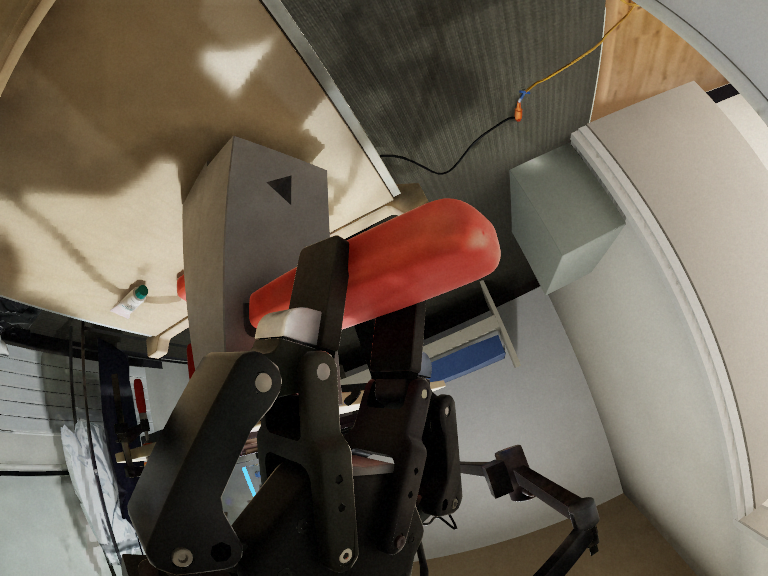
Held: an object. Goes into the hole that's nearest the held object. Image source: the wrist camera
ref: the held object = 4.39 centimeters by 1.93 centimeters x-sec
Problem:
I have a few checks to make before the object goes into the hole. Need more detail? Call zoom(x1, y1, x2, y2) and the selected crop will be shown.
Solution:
zoom(190, 90, 590, 490)
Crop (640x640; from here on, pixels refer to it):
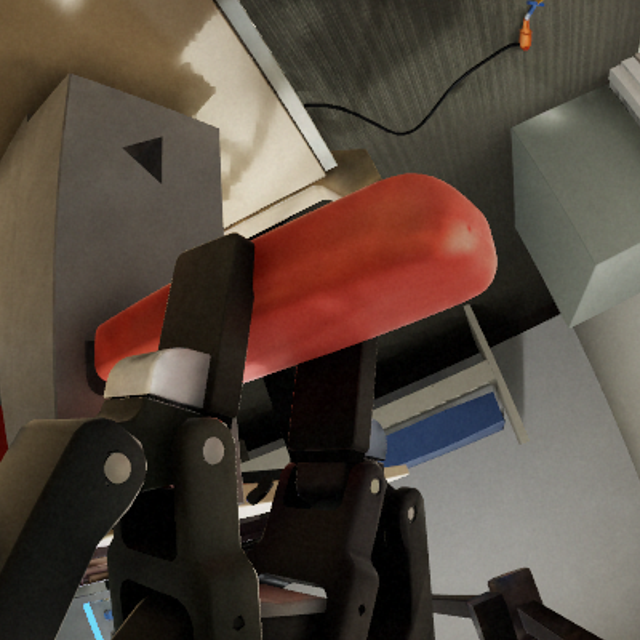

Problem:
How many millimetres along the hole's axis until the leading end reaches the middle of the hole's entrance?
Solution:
2.0 mm

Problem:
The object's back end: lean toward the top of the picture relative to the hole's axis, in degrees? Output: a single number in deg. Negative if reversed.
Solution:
7

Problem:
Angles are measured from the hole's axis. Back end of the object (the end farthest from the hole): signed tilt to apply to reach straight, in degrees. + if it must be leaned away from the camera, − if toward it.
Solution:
-2°

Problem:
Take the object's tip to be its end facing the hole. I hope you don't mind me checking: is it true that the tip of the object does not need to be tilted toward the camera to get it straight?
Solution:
Yes

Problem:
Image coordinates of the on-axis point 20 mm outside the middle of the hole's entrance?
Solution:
(190, 353)

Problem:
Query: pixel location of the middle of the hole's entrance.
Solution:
(152, 362)

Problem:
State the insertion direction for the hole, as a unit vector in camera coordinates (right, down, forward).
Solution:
[-0.76, 0.19, 0.62]

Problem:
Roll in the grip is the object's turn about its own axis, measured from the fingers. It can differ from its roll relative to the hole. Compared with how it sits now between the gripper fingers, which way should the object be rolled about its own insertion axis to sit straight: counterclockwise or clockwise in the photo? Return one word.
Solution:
clockwise

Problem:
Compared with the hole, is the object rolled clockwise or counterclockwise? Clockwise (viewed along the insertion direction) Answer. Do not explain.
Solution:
clockwise

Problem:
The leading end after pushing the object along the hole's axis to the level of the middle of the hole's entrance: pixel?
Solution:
(152, 363)

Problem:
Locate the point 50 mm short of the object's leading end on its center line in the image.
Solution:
(269, 312)

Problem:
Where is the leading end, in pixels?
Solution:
(155, 362)
